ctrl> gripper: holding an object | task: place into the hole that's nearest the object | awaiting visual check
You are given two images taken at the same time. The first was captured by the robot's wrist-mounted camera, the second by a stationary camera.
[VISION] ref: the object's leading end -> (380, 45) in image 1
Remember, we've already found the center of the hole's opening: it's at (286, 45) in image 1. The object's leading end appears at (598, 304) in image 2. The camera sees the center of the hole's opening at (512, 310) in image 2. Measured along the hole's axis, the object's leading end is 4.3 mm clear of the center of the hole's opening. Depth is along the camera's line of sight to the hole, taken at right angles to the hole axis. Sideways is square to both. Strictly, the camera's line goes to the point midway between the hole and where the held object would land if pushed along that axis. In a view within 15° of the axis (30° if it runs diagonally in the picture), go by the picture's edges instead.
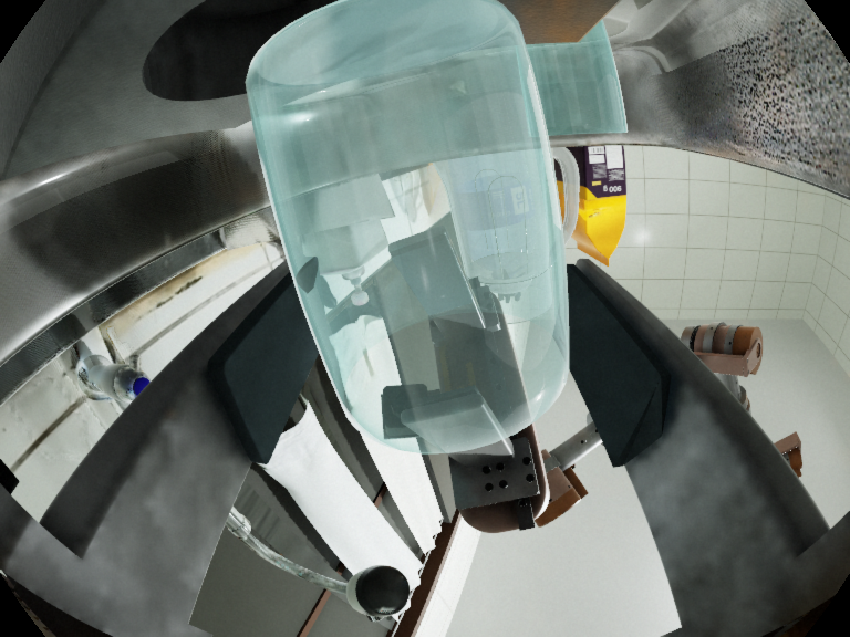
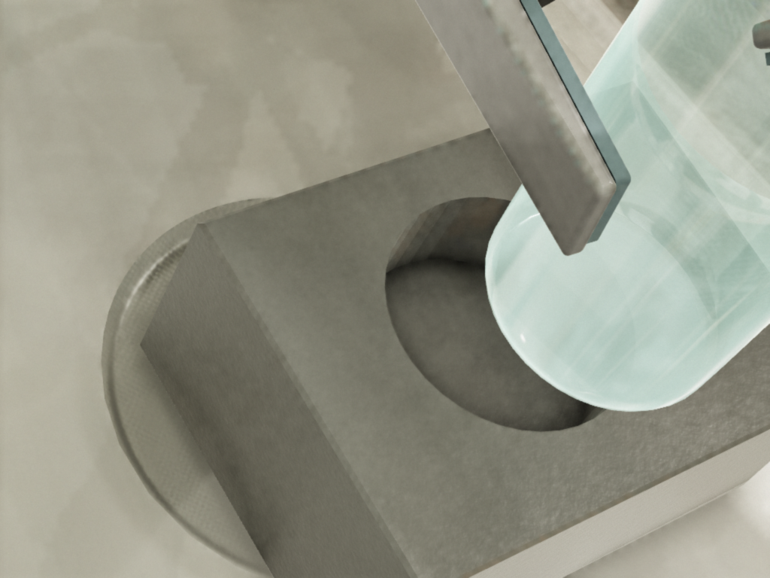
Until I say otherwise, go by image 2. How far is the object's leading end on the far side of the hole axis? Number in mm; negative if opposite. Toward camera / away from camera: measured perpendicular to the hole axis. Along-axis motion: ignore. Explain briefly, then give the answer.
Image 2: leading end at (598, 304), hole at (512, 310)
Image 1: leading end at (380, 45), hole at (286, 45)
Let g be the gap along the axis, d the offset away from image 2's camera, and s the offset to the right in image 2
s ≈ 12.4 mm
In image 2 it looks 11.3 mm out along the axis: 0.64 g + 0.77 d - 0.02 s = 11.3
In image 1 it looks 3.6 mm out along the axis: 0.92 g - 0.3 d + 0.24 s = 3.6
Solving: g = 4.4 mm, d = 11.4 mm
Answer: 11.4
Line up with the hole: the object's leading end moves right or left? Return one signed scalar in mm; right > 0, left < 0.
-12.4
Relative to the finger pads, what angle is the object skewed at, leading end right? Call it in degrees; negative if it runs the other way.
-12
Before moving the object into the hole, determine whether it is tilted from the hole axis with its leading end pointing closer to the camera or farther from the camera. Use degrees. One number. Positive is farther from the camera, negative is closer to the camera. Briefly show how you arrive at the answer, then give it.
If it were straight, the object would be seen about 42° from end-on
It's seen about 43° from end-on
Its tail end leans 43 - 42 = 1° farther from the camera, so its leading end points closer to the camera
Answer: -1
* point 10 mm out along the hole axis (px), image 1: (296, 91)
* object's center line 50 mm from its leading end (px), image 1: (434, 283)
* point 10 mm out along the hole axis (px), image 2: (533, 283)
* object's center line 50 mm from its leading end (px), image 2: (720, 156)
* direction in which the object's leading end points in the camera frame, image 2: [-0.34, 0.53, 0.78]
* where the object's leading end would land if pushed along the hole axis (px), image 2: (589, 315)
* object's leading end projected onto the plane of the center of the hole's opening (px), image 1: (375, 26)
